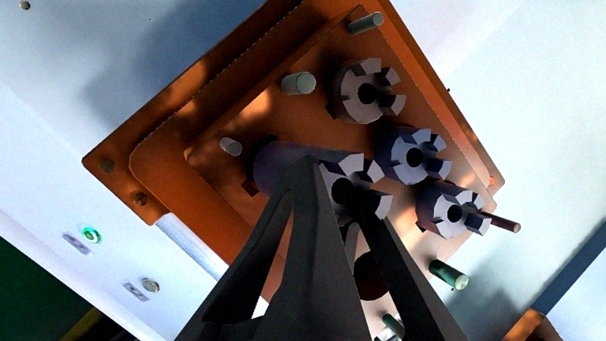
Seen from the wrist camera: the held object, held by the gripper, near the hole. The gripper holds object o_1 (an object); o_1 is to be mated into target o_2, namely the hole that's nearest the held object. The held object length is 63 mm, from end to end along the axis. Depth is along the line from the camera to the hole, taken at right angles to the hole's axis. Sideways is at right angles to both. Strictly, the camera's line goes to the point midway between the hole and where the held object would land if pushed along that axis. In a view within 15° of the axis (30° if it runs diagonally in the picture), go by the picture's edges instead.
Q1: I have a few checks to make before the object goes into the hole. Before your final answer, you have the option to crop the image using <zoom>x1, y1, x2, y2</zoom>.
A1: <zoom>160, 80, 360, 280</zoom>
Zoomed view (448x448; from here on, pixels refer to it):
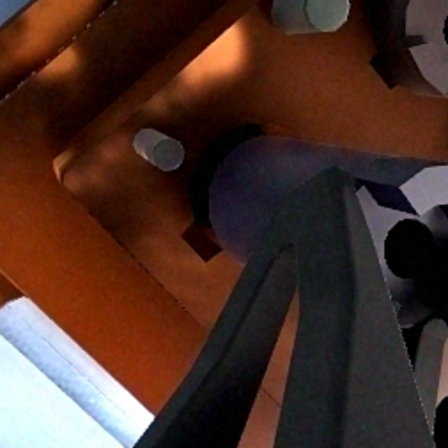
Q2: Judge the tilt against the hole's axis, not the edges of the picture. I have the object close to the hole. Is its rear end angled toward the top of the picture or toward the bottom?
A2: Top
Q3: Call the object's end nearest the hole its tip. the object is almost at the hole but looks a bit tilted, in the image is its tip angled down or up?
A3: its tip is angled down.
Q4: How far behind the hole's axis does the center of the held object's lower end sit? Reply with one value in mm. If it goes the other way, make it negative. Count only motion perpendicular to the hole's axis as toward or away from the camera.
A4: 2.5
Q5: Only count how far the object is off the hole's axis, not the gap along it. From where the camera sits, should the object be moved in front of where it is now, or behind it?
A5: in front
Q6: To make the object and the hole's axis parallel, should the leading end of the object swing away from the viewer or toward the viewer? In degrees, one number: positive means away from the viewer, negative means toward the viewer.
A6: 9
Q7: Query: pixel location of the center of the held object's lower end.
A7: [268, 202]
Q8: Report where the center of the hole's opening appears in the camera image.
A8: [250, 196]
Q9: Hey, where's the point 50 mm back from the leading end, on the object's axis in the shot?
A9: [401, 244]
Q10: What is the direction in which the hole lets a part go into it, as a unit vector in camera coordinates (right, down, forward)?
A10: [-0.32, -0.15, 0.94]
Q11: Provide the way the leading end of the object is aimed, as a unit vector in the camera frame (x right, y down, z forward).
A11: [-0.49, -0.14, 0.86]
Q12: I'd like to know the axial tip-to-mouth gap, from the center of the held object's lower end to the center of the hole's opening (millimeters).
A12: 5.2 mm
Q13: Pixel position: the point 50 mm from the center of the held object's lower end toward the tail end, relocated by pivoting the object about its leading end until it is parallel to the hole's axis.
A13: [352, 248]
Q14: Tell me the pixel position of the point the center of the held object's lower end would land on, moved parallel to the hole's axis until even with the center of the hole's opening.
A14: [261, 198]
